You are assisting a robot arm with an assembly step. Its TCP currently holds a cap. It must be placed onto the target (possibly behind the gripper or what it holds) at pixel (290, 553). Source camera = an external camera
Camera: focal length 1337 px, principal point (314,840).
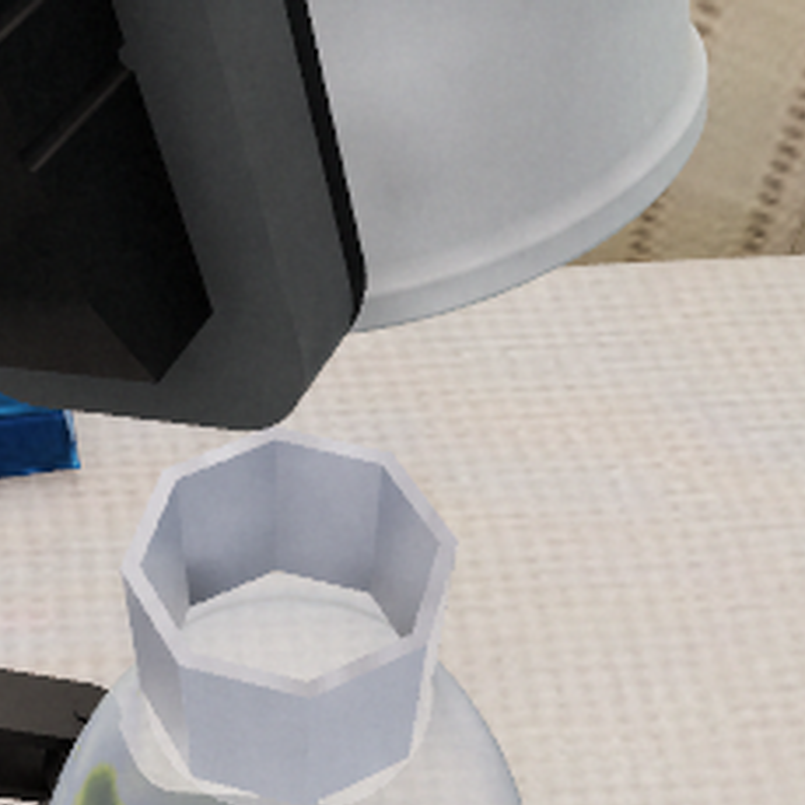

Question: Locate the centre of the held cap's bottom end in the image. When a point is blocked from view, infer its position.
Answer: (387,157)
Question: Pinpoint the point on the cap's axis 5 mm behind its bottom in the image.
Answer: (369,63)
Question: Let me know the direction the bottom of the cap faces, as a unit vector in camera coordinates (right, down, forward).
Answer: [0.23, 0.59, 0.77]
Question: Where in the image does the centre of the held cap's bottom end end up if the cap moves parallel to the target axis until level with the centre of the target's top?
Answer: (357,569)
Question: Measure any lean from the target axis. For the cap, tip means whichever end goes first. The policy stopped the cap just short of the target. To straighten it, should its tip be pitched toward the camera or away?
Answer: Its tip should be pitched away from the camera.
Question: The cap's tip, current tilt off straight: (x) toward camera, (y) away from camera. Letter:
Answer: x
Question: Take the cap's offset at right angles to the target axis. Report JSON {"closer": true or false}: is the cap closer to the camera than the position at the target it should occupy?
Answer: {"closer": true}
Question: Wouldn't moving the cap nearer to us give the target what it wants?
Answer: No
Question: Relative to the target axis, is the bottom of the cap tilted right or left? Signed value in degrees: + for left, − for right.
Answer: -15
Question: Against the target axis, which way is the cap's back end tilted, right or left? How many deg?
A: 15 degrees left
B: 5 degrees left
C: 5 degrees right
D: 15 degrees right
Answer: A
